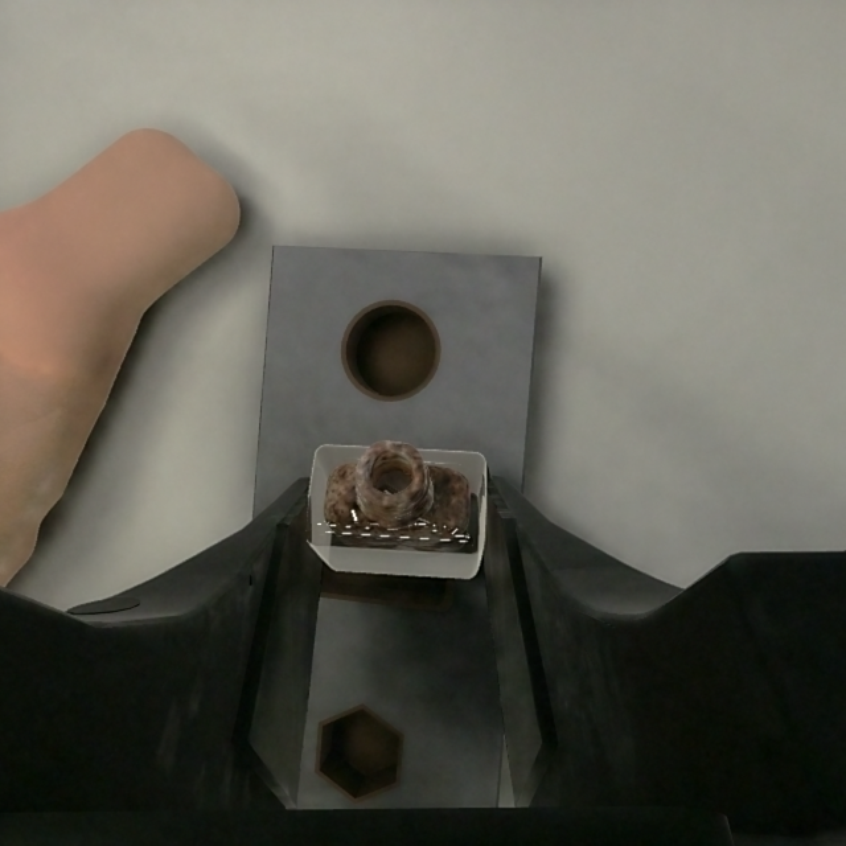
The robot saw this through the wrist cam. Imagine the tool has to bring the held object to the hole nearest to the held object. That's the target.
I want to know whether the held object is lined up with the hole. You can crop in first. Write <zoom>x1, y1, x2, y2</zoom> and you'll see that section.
<zoom>240, 390, 600, 750</zoom>
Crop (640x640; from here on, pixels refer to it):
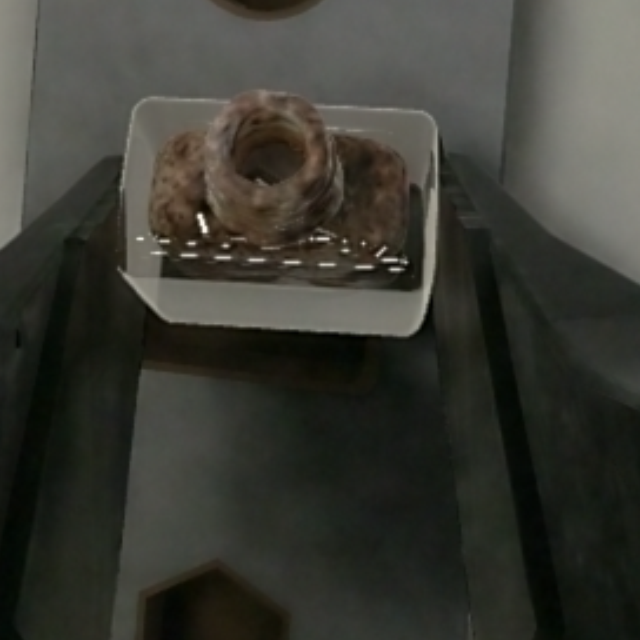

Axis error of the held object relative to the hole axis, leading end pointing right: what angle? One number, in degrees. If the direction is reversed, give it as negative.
-5.5

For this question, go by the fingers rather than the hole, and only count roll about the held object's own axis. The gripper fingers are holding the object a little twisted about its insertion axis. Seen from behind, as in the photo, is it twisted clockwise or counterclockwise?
Clockwise

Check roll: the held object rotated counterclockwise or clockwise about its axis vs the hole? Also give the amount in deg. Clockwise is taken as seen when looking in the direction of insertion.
counterclockwise, 2.8°

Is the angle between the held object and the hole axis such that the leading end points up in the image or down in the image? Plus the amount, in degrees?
down, 22.5°

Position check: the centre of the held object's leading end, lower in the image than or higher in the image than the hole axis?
higher

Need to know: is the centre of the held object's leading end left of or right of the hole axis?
right

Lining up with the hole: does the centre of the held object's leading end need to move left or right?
left
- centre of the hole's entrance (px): x=238, y=289
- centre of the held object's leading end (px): x=293, y=254
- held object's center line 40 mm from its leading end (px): x=271, y=162
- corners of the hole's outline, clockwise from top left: x=117, y=196, x=375, y=222, x=362, y=386, x=105, y=355
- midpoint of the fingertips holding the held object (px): x=285, y=135
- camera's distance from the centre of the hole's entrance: 16.6 cm
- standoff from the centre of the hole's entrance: 8.3 mm
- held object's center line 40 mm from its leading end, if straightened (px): x=226, y=321
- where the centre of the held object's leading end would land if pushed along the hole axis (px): x=303, y=244
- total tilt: 23.3°
